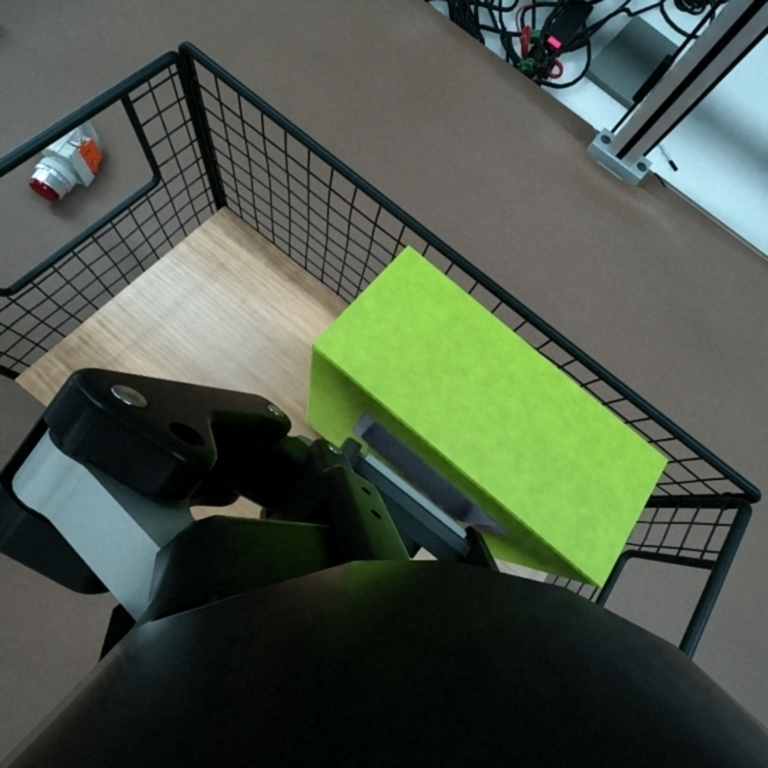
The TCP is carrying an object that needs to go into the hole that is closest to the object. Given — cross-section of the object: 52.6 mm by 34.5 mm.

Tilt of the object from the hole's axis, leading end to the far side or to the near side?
Near side

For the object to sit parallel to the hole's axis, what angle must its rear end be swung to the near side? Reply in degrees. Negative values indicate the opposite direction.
12

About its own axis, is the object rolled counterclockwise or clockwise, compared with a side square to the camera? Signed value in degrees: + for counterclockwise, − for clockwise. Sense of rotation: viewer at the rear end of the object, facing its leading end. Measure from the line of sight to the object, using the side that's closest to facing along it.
-12

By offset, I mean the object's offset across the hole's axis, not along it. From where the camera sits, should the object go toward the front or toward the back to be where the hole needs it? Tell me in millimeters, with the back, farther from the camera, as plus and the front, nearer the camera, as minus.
-4 mm

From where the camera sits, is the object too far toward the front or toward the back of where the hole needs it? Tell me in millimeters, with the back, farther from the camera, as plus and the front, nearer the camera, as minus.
+4 mm

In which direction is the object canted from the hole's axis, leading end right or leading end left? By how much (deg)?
1° right

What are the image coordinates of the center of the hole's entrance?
(421, 476)

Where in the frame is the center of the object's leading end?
(413, 487)

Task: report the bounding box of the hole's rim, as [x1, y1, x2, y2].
[360, 421, 499, 526]

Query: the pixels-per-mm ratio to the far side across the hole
0.6

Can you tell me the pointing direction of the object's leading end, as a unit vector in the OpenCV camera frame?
[0.62, -0.77, 0.12]

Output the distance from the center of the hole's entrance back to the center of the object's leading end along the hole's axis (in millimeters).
4

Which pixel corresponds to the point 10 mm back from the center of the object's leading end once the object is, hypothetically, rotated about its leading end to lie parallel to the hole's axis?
(397, 509)

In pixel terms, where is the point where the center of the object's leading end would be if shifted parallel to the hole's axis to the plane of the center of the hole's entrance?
(420, 478)

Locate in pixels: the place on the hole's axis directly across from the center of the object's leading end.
(415, 485)
